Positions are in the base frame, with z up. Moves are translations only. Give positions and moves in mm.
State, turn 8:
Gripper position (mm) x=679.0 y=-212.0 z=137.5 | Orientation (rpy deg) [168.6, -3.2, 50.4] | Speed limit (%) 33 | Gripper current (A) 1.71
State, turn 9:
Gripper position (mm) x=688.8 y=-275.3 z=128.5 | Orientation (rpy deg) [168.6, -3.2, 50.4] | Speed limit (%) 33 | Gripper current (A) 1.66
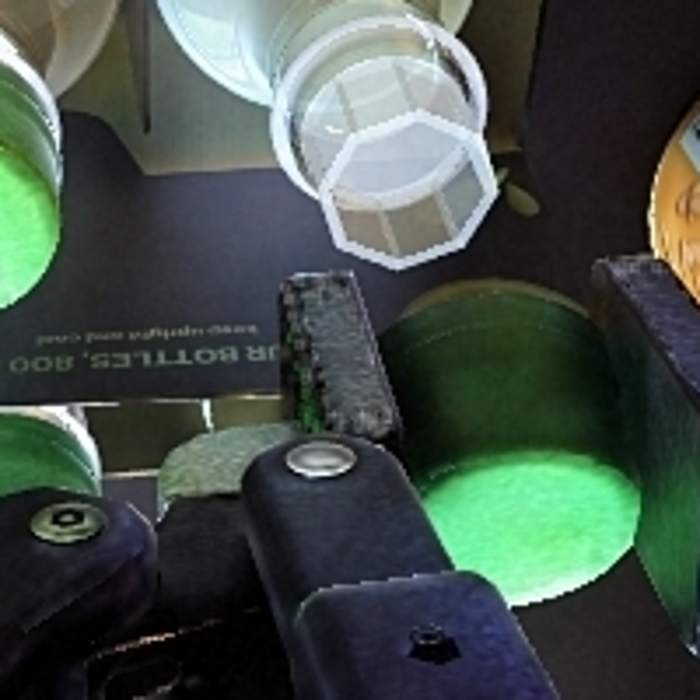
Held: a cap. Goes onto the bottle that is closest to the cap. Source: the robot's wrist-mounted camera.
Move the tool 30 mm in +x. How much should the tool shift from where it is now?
x=30.0 y=0.0 z=0.0
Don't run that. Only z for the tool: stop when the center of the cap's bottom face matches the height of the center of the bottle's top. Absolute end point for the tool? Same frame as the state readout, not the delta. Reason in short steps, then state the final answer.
Now at x=688.8 y=-275.3 z=128.5
Move by x=0.0 y=0.0 z=-36.4
x: 688.8 + 0.0 = 688.8
y: -275.3 + 0.0 = -275.3
z: 128.5 - 36.4 = 92.1
=> x=688.8 y=-275.3 z=92.1
